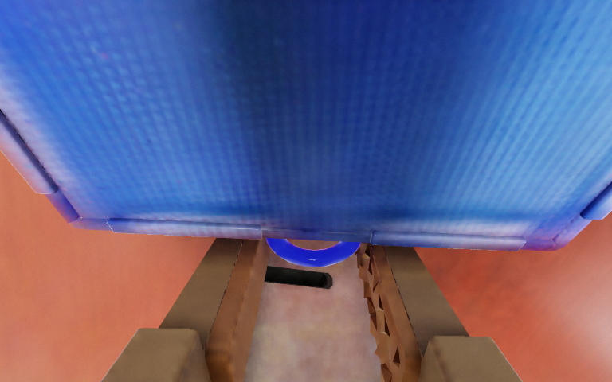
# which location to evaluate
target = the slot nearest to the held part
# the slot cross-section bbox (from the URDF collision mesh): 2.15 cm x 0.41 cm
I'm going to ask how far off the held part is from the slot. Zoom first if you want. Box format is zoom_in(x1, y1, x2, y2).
zoom_in(120, 0, 500, 380)
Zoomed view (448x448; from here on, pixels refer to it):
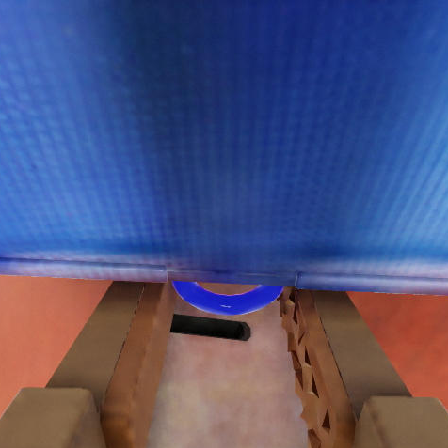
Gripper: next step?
Swing the held part's back end 9° right, pivoting on its leading end. Shift the held part 5 mm left. Then push it straight in.
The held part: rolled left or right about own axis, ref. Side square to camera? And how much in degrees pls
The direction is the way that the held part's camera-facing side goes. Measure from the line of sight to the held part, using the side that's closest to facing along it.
3° right
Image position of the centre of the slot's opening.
(197, 325)
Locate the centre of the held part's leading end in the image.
(225, 310)
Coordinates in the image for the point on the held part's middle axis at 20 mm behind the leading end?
(231, 240)
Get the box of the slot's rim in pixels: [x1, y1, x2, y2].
[146, 311, 244, 339]
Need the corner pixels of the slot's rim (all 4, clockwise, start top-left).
(150, 311), (243, 323), (244, 339), (146, 328)
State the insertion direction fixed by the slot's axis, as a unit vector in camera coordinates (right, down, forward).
[-0.20, 0.72, 0.66]
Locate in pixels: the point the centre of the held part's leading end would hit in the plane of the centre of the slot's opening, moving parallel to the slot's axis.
(217, 331)
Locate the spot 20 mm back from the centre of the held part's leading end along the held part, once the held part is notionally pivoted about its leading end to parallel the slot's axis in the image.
(251, 243)
